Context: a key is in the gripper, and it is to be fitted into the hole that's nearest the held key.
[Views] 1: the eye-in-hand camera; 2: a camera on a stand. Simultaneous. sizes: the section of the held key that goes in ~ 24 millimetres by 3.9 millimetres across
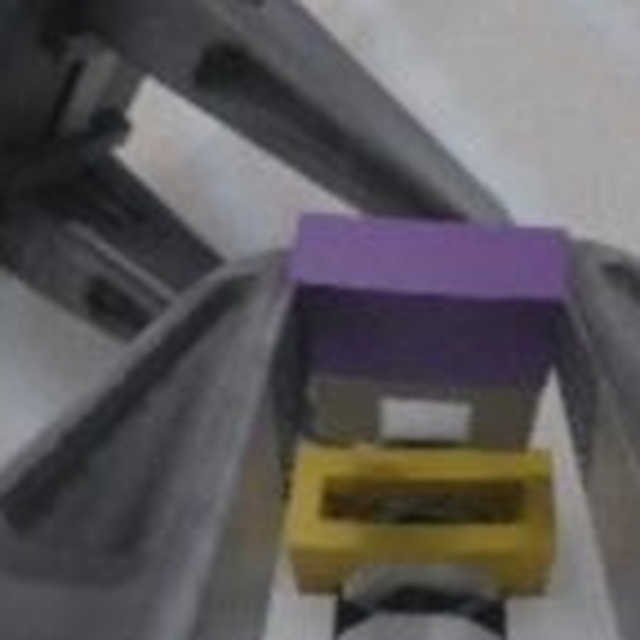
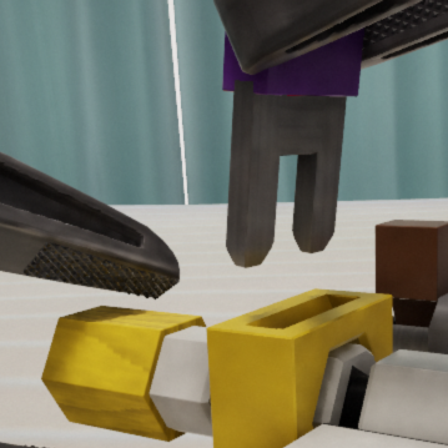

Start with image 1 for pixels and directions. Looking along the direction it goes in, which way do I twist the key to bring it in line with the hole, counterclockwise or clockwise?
Twist it 4° counterclockwise.

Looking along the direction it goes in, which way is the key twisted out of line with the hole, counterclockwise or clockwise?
It's twisted 4° clockwise out of line.

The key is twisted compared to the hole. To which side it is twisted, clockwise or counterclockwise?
Clockwise

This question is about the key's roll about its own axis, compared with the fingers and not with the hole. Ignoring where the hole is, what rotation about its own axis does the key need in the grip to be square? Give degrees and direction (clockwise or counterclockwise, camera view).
6° counterclockwise

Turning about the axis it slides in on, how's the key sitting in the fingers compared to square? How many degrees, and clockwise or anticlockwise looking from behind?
6 degrees clockwise

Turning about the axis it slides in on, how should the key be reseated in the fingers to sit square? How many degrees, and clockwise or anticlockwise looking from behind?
6 degrees anticlockwise

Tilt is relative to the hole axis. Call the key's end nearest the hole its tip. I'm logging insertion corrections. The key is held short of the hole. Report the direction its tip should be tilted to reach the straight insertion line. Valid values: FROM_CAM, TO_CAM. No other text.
TO_CAM

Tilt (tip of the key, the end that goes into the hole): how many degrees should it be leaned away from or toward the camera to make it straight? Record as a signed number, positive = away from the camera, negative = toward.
-7°

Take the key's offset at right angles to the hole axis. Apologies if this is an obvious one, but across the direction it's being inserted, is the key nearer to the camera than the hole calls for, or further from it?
further

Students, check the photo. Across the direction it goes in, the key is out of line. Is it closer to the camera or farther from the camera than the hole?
Farther

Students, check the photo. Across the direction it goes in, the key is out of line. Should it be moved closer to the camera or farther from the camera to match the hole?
Closer
